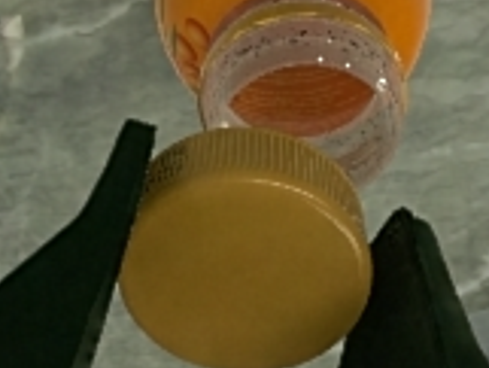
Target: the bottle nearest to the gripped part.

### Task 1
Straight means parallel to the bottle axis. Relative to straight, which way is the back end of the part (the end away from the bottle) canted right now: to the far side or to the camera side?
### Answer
Camera side
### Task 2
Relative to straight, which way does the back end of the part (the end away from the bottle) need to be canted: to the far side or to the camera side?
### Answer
Far side
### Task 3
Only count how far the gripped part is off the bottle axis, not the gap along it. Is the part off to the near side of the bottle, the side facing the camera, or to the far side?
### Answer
far
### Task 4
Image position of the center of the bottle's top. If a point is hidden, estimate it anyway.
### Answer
[305, 136]
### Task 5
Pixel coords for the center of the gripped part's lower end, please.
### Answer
[243, 230]
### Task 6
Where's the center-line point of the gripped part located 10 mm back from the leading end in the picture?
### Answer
[242, 270]
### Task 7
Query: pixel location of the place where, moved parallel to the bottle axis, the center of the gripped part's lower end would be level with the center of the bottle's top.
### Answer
[243, 160]
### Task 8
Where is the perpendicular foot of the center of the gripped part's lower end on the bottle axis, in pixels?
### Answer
[312, 206]
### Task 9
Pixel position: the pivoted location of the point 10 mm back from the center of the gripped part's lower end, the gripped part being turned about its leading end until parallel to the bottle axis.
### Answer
[243, 275]
